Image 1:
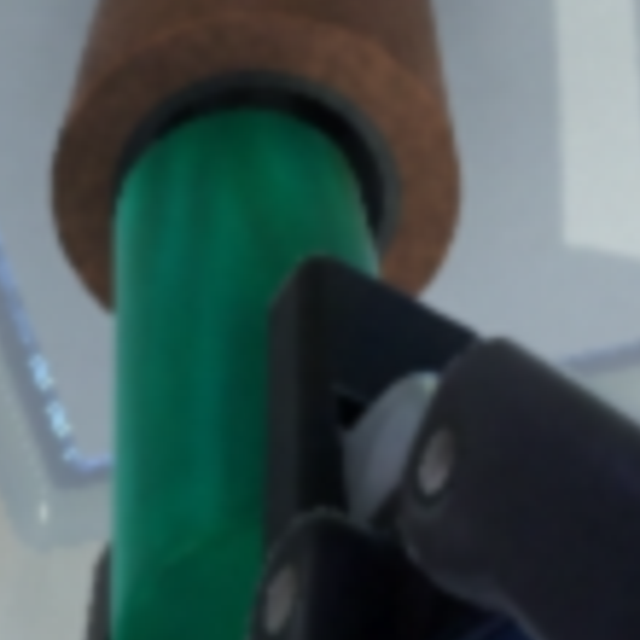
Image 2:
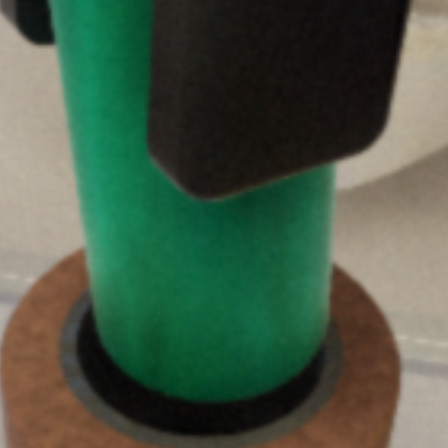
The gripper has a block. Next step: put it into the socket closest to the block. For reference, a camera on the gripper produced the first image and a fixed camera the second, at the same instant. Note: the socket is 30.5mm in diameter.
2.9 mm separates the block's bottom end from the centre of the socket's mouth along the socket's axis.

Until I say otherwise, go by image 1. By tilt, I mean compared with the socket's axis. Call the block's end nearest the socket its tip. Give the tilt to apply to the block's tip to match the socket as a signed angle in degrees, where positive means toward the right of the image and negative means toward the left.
+6°
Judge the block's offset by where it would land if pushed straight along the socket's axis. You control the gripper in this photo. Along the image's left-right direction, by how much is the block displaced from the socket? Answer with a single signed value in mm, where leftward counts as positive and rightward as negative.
+2.0 mm
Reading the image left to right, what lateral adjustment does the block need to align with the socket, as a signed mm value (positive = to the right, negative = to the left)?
+2.0 mm
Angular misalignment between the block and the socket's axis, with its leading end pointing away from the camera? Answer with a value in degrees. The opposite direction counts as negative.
-1
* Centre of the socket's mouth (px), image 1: (256, 200)
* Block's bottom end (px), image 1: (238, 212)
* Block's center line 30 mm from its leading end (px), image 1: (256, 391)
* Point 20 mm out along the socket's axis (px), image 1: (250, 307)
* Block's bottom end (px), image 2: (211, 311)
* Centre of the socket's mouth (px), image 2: (201, 338)
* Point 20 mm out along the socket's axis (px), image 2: (208, 205)
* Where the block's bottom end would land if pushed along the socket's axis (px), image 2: (210, 329)
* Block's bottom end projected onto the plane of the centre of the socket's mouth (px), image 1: (239, 198)
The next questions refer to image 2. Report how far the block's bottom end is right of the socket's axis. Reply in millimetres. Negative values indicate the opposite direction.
+1.0
